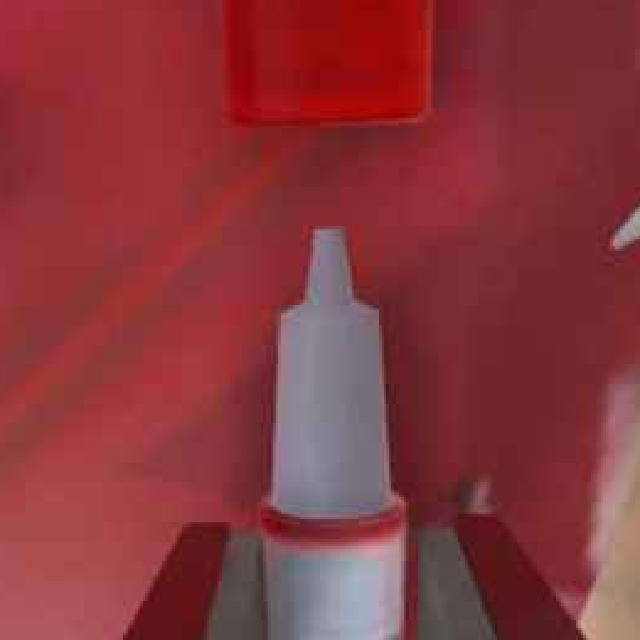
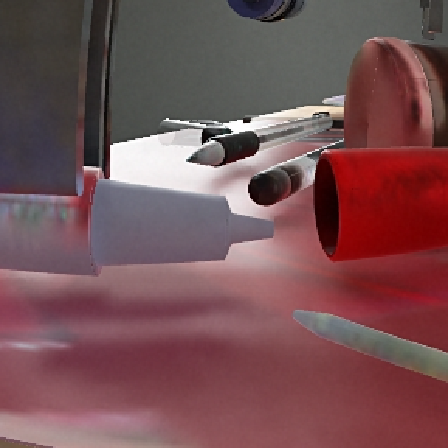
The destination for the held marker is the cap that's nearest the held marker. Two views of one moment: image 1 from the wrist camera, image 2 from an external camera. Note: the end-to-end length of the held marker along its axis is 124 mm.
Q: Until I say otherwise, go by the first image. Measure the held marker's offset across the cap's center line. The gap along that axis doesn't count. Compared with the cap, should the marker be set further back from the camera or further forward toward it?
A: Further forward

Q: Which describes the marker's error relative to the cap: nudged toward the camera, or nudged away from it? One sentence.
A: It's nudged away from the camera.

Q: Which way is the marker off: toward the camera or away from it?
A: Away from the camera, 2.8 mm.

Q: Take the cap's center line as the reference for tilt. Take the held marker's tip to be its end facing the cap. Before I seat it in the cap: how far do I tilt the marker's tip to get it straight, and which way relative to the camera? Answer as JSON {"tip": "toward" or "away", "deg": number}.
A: {"tip": "toward", "deg": 5}

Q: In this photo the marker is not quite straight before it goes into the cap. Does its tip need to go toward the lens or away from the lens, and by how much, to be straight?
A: Toward the lens, 5°
